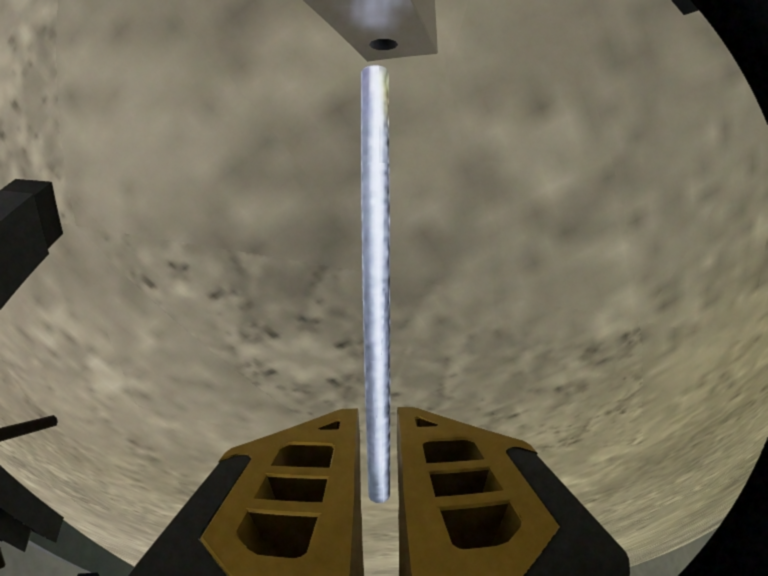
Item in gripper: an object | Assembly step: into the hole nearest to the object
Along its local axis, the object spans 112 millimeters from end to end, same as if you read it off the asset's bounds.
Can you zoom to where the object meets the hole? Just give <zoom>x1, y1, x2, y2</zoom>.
<zoom>220, 0, 440, 220</zoom>
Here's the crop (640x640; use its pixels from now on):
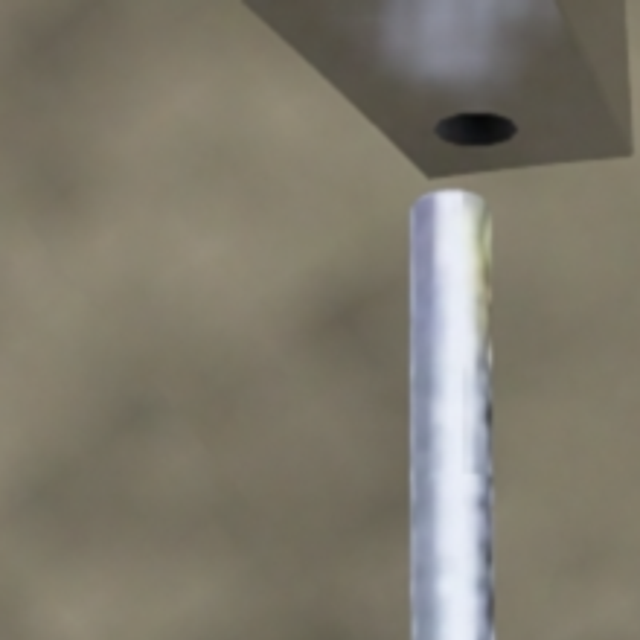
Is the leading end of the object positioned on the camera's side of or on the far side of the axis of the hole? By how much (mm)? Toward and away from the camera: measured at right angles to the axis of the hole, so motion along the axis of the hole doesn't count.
camera's side, 4 mm
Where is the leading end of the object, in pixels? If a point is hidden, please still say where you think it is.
x=450, y=201
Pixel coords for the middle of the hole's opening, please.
x=475, y=129
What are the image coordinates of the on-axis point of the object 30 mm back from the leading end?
x=452, y=575
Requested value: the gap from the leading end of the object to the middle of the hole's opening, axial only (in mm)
8 mm
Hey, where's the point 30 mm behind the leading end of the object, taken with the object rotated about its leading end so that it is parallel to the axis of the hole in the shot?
x=454, y=574
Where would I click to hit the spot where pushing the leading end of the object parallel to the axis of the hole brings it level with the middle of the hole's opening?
x=449, y=109
